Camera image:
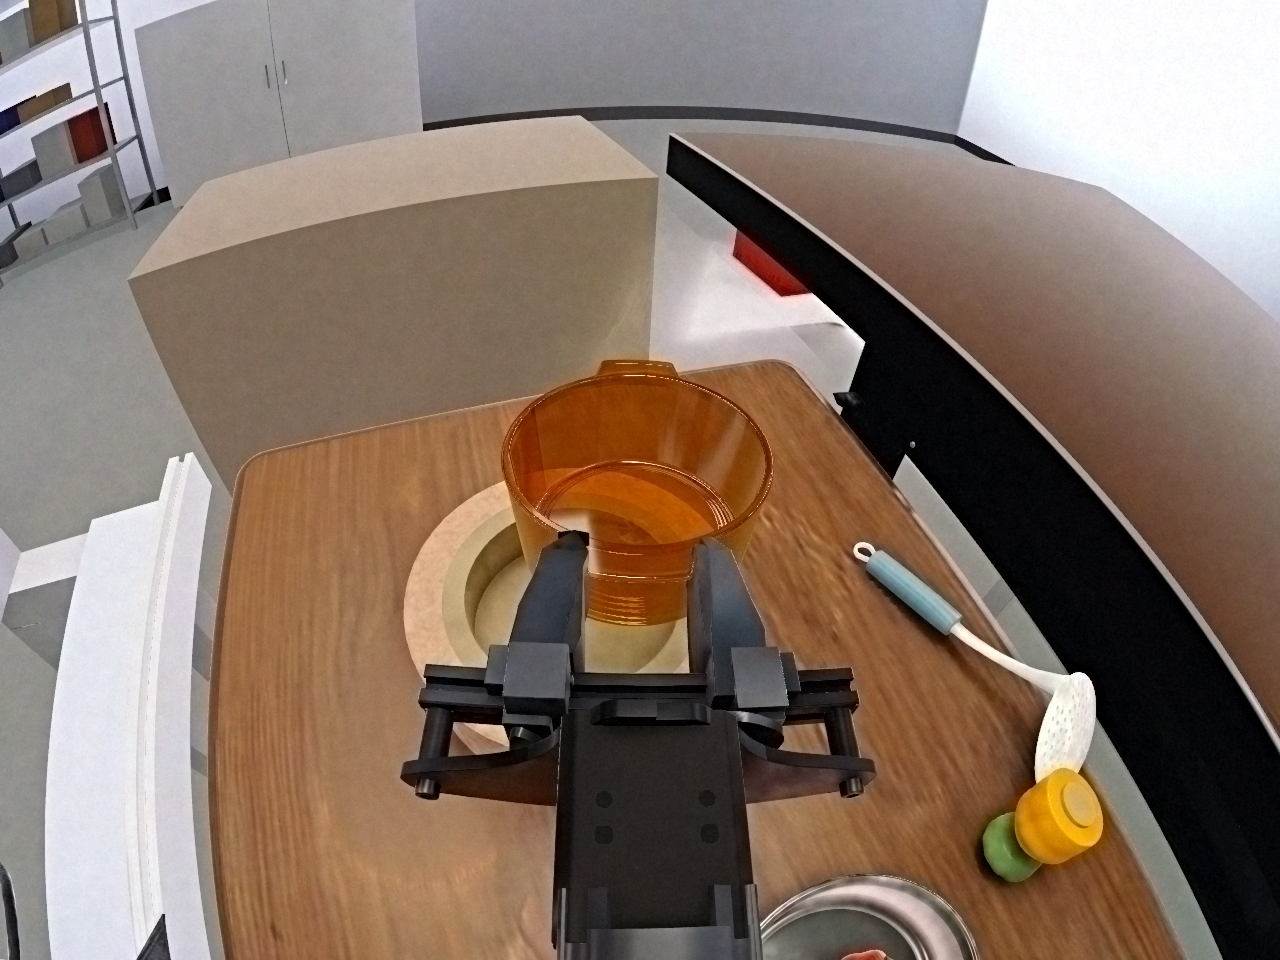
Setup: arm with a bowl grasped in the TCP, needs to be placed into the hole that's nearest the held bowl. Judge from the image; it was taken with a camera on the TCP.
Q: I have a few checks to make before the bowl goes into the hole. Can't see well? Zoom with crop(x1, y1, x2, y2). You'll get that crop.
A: crop(390, 320, 930, 860)
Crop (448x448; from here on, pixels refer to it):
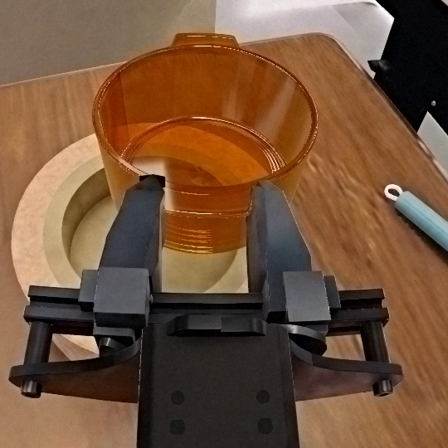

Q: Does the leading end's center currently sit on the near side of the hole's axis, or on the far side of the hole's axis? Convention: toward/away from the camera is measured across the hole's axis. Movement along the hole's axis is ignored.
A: Far side

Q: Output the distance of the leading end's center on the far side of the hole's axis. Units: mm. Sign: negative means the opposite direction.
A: 6.3

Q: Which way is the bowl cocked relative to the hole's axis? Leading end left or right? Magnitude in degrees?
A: 0.6° right

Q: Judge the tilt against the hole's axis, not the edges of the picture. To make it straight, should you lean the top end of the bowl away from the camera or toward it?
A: toward

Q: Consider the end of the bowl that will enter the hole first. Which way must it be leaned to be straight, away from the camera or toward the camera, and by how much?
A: Away from the camera, 3.6°
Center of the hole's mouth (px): [150, 224]
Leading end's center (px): [201, 178]
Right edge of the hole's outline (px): [240, 225]
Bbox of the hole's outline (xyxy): [61, 156, 241, 306]
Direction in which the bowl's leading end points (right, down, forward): [-0.05, 0.73, 0.68]
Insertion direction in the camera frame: [-0.06, 0.69, 0.73]
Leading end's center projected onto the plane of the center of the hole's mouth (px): [199, 213]
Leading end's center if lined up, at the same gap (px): [148, 188]
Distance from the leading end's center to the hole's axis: 23.1 mm
